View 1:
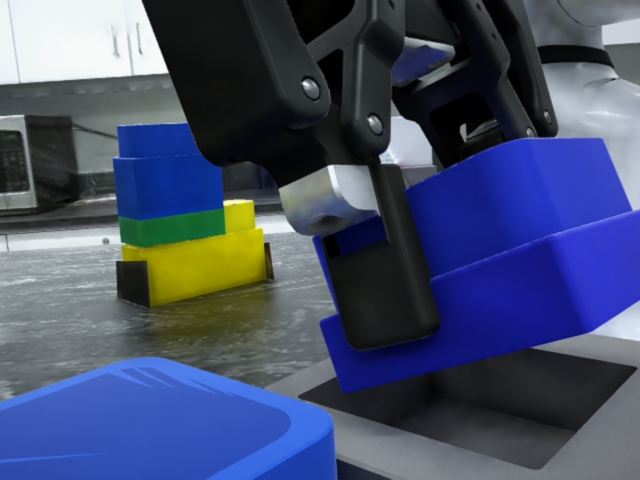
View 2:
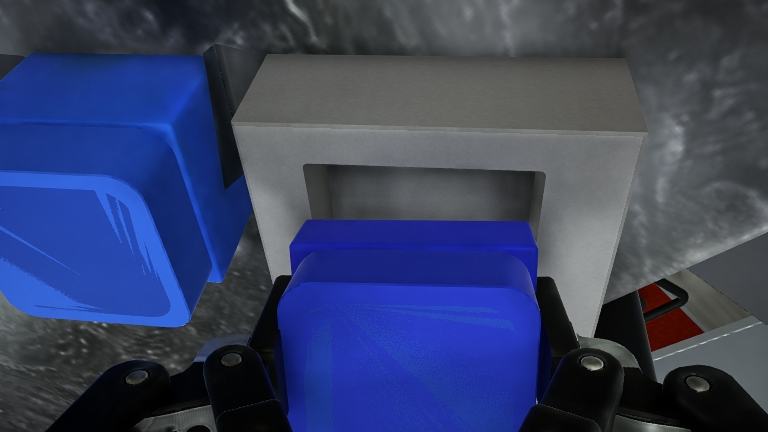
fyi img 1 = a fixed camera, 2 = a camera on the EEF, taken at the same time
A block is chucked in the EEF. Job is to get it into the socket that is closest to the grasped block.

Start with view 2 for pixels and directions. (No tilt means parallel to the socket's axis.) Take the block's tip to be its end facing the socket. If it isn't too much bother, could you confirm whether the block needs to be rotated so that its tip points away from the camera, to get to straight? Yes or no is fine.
No
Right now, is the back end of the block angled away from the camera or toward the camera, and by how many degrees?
Toward the camera, 23 degrees
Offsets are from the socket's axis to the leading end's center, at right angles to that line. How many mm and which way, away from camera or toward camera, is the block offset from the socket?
12.7 mm away from the camera.
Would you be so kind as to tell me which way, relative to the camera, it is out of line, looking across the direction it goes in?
Away from the camera
